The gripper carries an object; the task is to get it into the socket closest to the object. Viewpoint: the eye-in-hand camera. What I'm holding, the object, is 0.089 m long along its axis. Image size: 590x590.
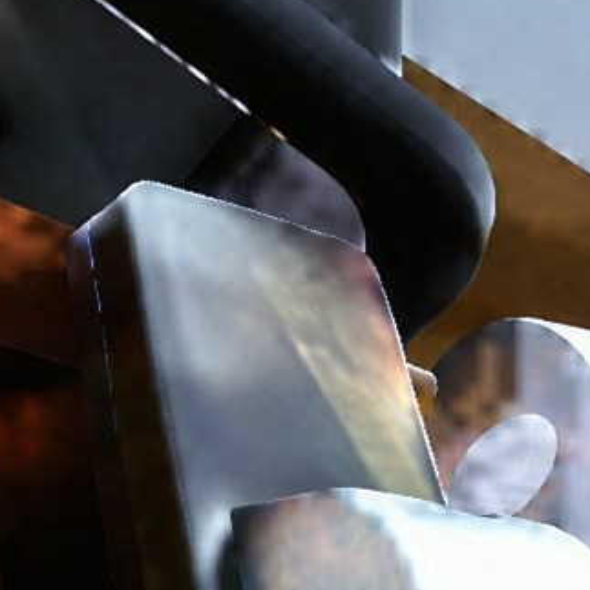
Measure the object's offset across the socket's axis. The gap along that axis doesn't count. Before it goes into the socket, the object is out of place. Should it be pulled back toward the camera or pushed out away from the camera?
Pulled back

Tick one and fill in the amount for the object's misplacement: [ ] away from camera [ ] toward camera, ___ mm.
Away from camera, 2 mm

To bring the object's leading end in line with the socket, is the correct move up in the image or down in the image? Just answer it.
down

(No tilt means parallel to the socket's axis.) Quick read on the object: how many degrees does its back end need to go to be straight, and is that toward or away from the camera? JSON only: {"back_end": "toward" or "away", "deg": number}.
{"back_end": "toward", "deg": 2}

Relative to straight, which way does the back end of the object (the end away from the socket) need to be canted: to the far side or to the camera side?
Camera side

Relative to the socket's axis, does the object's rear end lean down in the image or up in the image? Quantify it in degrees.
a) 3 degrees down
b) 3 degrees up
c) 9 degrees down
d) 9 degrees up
d

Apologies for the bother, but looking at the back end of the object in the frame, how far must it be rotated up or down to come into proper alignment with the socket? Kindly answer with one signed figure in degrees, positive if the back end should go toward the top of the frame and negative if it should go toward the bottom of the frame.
-9°
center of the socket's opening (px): [500, 472]
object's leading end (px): [394, 418]
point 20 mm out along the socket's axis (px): [315, 449]
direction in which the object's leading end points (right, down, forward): [0.75, 0.38, 0.54]
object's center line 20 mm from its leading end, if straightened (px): [189, 388]
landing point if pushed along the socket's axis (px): [487, 431]
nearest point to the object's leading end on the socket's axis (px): [406, 460]
